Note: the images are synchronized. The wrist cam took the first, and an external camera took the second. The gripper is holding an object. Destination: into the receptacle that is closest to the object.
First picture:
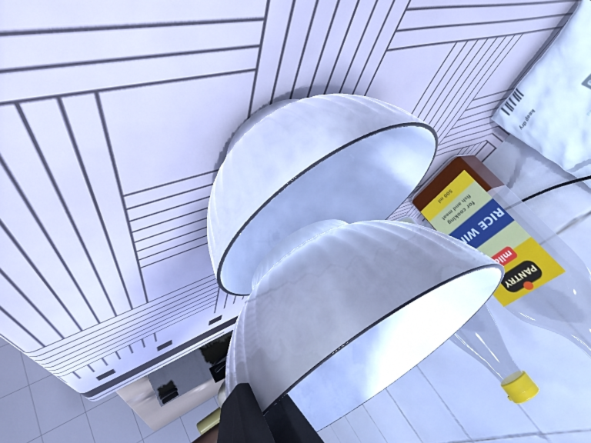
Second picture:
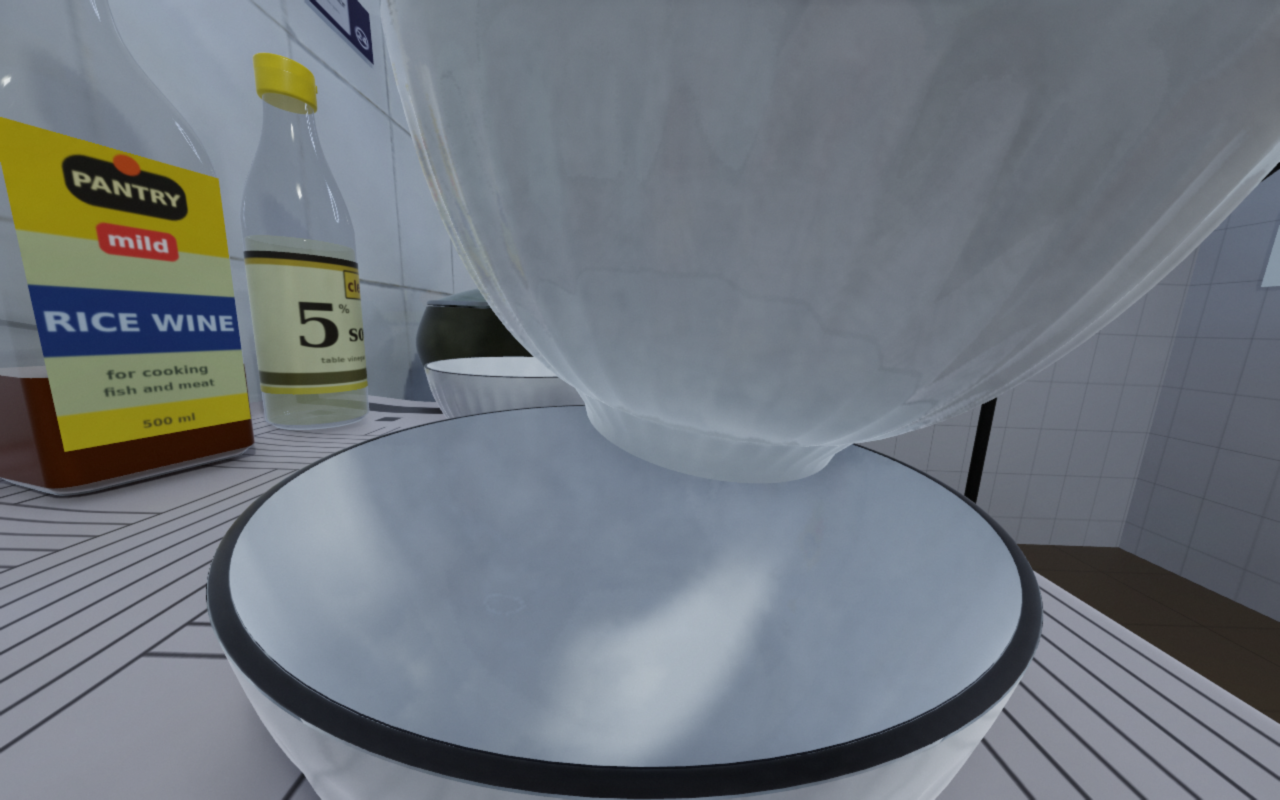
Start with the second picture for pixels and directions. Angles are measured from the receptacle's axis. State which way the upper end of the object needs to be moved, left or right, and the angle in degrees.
Left, 6 degrees

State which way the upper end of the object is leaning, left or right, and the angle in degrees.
Right, 6 degrees

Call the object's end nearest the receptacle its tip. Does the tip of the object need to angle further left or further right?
Further right

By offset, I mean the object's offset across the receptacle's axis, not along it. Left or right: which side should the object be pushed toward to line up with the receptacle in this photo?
left

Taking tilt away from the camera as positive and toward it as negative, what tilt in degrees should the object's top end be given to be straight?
+10°

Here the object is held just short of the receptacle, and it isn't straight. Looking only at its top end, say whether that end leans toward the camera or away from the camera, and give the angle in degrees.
Toward the camera, 10°

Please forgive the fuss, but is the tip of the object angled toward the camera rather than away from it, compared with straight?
No

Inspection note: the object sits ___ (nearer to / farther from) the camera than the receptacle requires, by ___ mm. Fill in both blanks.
Farther from, 15.7 mm

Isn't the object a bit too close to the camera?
No
